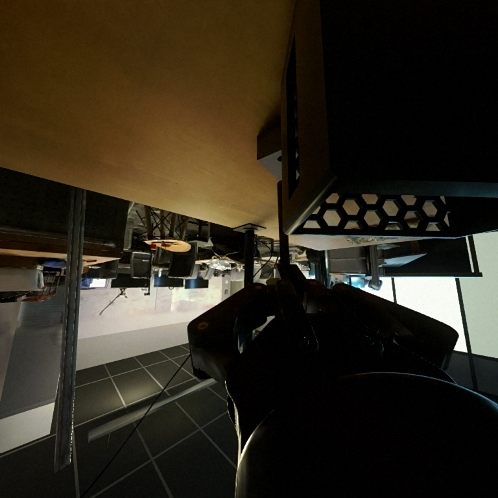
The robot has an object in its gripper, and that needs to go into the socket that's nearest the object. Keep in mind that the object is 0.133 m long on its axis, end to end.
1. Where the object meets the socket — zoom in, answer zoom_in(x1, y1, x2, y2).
zoom_in(230, 140, 330, 240)
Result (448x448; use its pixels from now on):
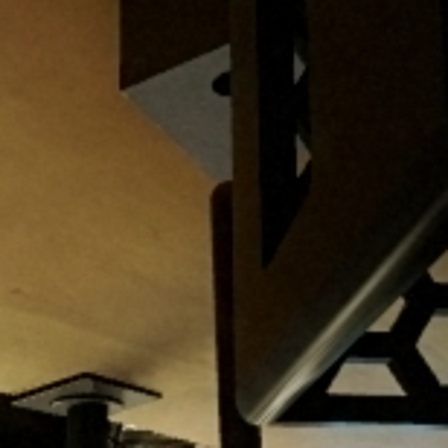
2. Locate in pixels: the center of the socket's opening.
(232, 83)
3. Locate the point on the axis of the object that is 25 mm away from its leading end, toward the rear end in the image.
(232, 276)
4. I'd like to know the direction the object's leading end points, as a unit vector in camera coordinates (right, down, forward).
[0.01, -0.95, 0.31]
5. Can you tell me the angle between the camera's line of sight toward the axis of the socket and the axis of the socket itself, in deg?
55
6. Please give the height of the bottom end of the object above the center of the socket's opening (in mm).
28.4
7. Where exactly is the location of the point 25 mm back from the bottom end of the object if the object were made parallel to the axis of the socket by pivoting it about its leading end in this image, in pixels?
(229, 283)
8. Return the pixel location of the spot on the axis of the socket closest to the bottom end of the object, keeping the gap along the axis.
(234, 187)
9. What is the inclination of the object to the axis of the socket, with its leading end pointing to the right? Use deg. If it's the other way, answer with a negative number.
-2
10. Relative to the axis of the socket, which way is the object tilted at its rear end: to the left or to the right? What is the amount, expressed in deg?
2 degrees right
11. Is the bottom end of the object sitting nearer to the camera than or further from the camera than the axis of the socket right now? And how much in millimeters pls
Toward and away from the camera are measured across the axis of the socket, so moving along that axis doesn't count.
0.7 mm further
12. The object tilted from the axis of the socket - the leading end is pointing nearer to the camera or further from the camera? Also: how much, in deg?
8 degrees further
